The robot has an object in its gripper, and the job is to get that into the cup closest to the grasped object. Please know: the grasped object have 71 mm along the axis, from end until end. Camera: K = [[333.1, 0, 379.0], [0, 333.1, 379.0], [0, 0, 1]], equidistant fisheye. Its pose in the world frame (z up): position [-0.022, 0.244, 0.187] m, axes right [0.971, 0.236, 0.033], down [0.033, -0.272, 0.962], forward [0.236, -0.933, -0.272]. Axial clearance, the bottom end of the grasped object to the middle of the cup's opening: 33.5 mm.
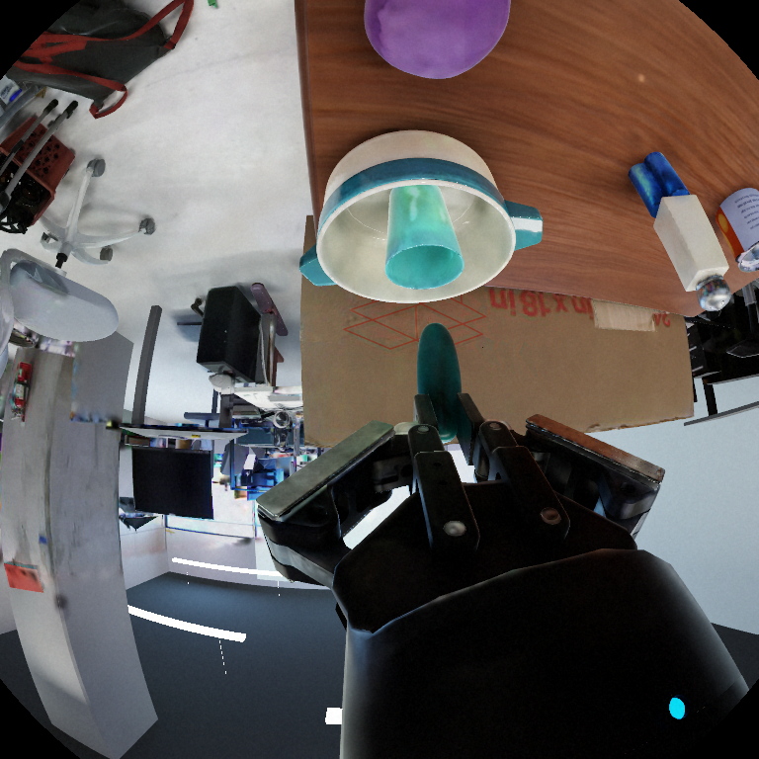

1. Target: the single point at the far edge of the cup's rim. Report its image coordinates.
x=427, y=288

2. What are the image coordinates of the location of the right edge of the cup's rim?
x=462, y=265

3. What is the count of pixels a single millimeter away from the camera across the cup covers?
0.9

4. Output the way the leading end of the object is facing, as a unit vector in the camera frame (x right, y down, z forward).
[0.02, -0.91, 0.42]

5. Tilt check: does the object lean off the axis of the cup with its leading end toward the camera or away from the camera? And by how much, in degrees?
away, 10°

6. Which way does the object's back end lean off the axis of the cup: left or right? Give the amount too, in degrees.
left, 1°

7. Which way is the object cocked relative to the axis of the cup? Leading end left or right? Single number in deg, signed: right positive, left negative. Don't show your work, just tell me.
1

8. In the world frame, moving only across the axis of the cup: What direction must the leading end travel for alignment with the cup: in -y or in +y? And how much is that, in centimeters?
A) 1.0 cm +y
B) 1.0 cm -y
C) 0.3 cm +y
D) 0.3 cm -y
A

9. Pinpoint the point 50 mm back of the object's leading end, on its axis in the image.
x=439, y=404

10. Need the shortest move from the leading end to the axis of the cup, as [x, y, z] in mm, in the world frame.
[-6.8, 10.1, 0.0]

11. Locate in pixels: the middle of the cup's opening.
x=424, y=269

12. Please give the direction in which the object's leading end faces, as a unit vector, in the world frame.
[0.09, -0.14, -0.99]

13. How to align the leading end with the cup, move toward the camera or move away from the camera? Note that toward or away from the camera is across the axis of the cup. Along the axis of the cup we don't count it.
toward

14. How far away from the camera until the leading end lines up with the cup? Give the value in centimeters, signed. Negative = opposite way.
-1.2

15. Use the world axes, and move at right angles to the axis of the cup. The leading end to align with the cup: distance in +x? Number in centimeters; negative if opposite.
-0.7

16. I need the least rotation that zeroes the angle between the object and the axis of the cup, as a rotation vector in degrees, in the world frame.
[8, 5, 0]

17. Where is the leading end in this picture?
x=434, y=325

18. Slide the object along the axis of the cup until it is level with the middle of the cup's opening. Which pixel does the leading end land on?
x=429, y=279
